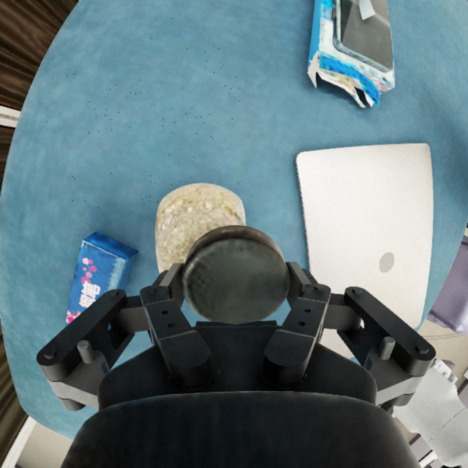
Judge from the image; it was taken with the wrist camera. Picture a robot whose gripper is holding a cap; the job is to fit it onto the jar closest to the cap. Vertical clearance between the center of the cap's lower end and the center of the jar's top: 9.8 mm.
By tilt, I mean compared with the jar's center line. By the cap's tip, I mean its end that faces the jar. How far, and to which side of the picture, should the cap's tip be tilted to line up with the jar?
7° to the left
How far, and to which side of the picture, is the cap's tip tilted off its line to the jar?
7° to the right
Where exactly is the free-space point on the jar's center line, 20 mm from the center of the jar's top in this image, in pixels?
[199, 270]
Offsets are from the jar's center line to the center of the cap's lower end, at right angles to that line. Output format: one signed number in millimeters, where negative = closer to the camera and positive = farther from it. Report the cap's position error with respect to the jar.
7.6
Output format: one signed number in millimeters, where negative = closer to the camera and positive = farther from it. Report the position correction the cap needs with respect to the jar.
-7.6
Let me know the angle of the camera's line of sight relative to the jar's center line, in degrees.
20°
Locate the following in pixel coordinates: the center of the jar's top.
[200, 259]
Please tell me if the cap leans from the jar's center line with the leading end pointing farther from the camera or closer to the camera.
closer
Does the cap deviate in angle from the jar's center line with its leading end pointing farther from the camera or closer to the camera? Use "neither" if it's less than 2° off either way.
closer
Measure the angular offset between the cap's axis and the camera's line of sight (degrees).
32°
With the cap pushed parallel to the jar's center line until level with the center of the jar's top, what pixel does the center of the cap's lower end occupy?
[233, 266]
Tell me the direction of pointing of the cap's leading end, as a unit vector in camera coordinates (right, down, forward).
[0.00, -0.40, 0.92]
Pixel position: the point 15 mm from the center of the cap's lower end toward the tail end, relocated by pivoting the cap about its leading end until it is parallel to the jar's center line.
[237, 281]
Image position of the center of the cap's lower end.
[235, 271]
